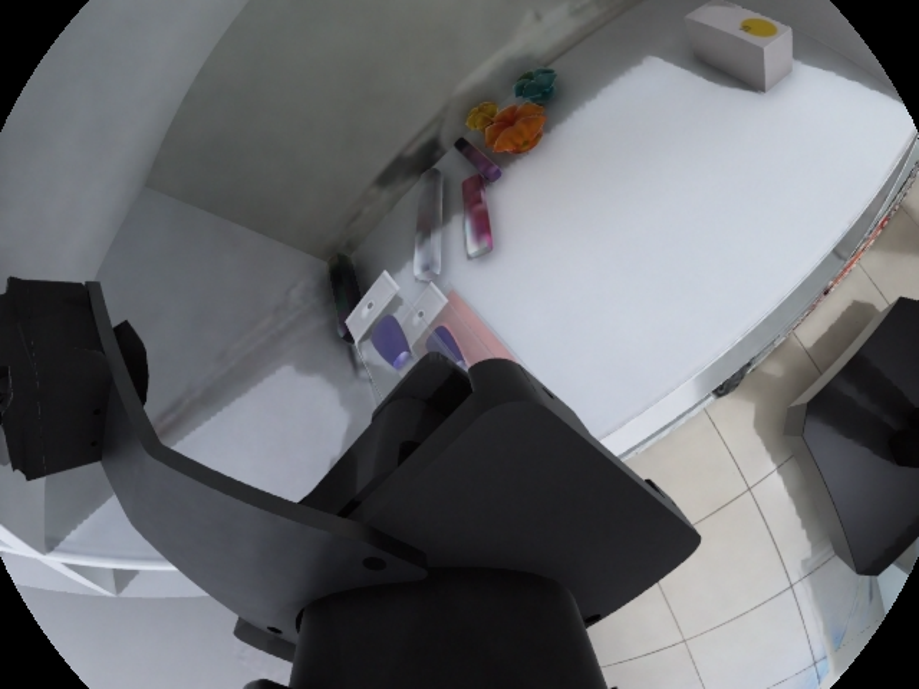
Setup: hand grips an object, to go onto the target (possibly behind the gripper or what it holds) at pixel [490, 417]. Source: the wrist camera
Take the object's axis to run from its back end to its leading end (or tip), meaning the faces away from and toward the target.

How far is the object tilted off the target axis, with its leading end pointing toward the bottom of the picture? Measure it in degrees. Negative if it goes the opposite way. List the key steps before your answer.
Leading end at [434, 399]
10 mm back along its center line: [420, 395]
If it were straight, that would be at [419, 397]
The difference has a component of 2.1 px toward the top of the picture
At about 2.23 px/mm, that's 2.1 / 2.23 = 0.9 mm
Its back end leans asin(0.9 / 10) = 5° that way, so its leading end points toward the bottom of the picture
Answer: 5

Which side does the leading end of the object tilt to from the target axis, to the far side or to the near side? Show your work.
If it were straight, the object would be seen about 41° from end-on
It's seen about 40° from end-on
Its back end leans 41 - 40 = 1° to the near side, so its leading end points to the far side
Answer: Far side

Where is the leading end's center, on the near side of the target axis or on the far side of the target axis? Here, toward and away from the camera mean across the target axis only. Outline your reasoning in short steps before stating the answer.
Leading end at [434, 399], target at [490, 417]
Gap along the axis ≈ 36.9 mm
Pushed straight on, it lands at [477, 406]
Its miss has a component of 13.9 px to the far side
Scale that way ≈ 1.54 px/mm
Offset = 13.9 / 1.54 = 9.0 mm
Answer: Far side

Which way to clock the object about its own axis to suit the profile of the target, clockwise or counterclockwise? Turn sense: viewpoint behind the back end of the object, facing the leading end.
Clockwise
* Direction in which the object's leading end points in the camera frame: [0.56, 0.31, 0.77]
